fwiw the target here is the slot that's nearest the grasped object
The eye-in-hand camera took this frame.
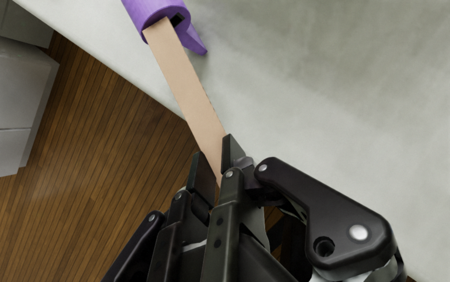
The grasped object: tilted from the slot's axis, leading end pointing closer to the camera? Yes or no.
Yes

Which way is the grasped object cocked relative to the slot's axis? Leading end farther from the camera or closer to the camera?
Closer

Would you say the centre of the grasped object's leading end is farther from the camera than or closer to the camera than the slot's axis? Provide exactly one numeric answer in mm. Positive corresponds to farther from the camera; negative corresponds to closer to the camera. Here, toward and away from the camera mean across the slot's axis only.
-12.6

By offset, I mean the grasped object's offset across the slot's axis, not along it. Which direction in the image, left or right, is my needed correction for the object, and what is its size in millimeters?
Right, 6.7 mm

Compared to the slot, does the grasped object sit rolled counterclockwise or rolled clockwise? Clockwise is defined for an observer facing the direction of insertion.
Clockwise

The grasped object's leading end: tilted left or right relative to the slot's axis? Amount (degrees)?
2.7° right

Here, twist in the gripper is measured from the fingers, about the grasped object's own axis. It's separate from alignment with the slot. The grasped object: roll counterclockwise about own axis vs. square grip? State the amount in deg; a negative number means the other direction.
-10.8

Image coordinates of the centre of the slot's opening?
x=167, y=28

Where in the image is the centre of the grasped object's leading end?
x=155, y=25

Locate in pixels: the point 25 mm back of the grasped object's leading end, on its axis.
x=170, y=54

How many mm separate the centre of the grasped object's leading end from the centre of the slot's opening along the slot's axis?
1.9 mm

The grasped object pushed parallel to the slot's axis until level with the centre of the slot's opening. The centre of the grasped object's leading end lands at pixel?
x=154, y=23

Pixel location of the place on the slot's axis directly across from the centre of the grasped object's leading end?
x=168, y=30
